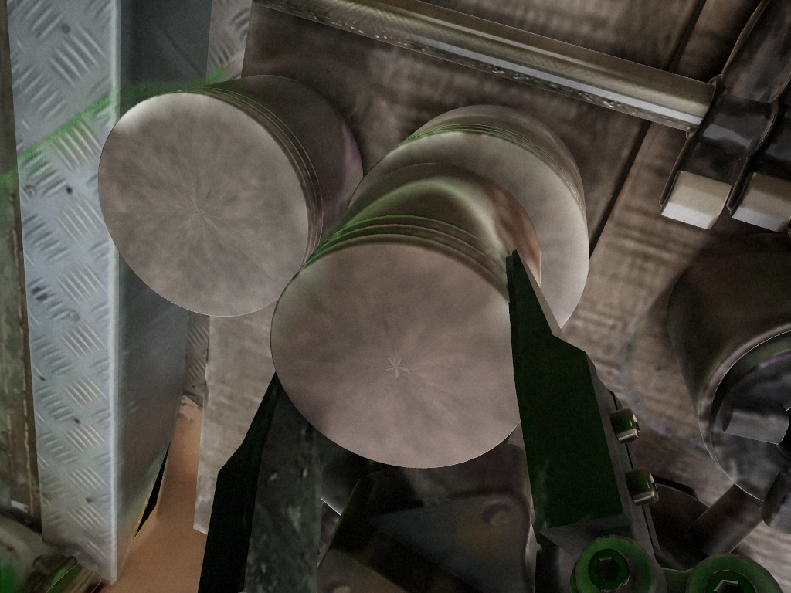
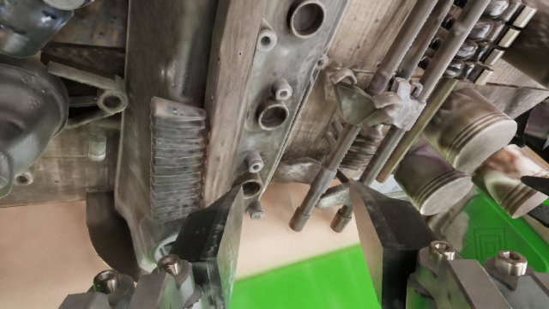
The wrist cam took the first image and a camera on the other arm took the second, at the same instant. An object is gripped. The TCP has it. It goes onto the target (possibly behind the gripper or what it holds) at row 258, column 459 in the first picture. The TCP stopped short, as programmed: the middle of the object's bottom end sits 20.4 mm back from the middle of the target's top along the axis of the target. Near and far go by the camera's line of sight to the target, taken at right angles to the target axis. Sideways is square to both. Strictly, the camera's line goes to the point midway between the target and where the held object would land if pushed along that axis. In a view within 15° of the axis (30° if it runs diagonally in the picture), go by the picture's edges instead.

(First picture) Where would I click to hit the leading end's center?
(437, 261)
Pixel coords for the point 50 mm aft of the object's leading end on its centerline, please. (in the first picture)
(398, 361)
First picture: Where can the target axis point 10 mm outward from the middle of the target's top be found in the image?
(454, 270)
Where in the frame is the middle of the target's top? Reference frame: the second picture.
(485, 147)
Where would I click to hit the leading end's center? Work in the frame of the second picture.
(493, 163)
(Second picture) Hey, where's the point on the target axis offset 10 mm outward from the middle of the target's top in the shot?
(491, 153)
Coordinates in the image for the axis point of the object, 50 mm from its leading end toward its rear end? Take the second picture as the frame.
(535, 198)
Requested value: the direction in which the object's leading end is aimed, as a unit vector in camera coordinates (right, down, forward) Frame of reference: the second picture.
[-0.42, -0.66, 0.62]
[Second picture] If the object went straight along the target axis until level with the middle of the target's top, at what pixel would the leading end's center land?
(479, 150)
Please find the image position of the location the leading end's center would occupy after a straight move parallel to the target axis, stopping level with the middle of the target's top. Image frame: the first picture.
(449, 238)
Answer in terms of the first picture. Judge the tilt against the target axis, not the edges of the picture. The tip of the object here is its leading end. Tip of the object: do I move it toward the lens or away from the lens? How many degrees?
Away from the lens, 4°
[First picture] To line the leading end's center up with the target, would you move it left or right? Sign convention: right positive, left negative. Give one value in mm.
5.3
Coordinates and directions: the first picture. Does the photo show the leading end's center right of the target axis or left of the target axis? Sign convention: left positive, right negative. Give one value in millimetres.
5.3
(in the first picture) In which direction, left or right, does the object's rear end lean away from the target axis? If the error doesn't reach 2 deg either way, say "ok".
Right
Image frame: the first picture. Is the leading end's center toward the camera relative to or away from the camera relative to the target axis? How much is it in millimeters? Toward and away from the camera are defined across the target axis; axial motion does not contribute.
Toward, 4.8 mm
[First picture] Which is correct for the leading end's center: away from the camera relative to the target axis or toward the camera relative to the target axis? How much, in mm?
Toward, 4.8 mm
